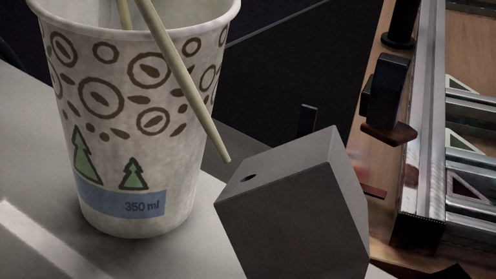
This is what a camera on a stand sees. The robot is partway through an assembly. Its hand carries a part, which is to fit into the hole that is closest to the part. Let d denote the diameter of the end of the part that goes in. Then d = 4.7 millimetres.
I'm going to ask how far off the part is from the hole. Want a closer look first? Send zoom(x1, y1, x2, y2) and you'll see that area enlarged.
zoom(170, 90, 290, 210)
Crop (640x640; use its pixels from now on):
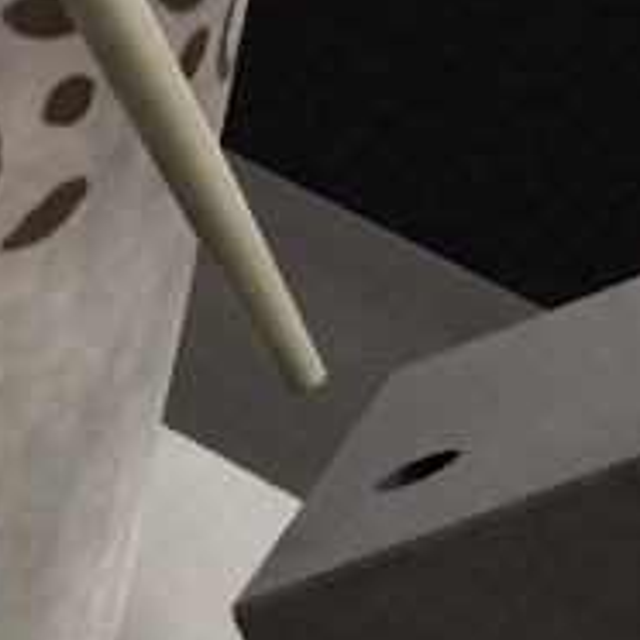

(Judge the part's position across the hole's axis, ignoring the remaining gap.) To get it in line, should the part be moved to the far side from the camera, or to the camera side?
To the far side from the camera, 2.2 mm.

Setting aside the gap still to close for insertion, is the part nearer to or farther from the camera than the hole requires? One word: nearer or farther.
nearer

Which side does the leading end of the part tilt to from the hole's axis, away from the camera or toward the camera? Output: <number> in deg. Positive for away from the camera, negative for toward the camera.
-7

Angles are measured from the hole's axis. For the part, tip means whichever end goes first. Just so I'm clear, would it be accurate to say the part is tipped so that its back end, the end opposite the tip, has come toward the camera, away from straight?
No

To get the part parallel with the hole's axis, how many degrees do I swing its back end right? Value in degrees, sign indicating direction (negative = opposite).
4
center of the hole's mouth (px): (416, 471)
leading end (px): (310, 389)
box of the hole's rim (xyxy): [372, 449, 460, 493]
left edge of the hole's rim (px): (372, 491)
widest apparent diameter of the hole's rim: 96 px
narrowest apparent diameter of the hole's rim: 20 px
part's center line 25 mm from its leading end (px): (137, 58)
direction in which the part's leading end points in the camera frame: [0.46, 0.89, 0.03]
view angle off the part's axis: 87 deg
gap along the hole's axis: 8.6 mm
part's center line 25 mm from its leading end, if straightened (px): (157, 48)
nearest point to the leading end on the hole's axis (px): (366, 358)
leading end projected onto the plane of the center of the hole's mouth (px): (361, 503)
